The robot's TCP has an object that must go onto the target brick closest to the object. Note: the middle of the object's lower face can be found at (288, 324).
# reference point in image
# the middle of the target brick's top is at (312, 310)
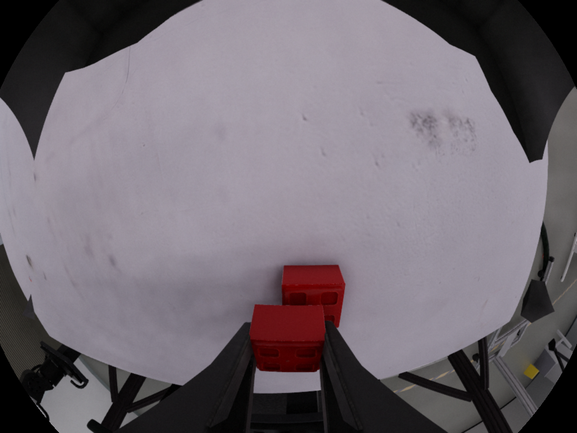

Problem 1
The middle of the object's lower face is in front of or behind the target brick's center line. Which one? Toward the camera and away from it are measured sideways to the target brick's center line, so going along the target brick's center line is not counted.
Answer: Behind
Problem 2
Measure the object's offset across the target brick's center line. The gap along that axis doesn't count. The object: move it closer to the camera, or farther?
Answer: Closer
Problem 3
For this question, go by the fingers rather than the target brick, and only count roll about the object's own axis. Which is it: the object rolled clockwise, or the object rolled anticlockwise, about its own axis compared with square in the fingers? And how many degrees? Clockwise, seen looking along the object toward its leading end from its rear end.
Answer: 0°
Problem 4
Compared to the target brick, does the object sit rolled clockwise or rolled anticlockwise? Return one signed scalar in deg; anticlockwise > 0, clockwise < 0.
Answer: 0
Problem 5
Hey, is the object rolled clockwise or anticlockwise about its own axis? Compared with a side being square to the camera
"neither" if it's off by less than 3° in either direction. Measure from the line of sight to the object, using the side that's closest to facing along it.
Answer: neither
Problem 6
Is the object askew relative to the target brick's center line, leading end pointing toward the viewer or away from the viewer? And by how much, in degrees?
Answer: Toward, 10°
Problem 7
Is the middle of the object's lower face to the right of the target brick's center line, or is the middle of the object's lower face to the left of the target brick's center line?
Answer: Left
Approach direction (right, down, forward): [0.03, -0.28, 0.96]
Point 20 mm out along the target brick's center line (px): (315, 339)
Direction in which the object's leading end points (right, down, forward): [0.03, -0.45, 0.89]
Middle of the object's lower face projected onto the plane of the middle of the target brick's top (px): (289, 317)
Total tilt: 10°
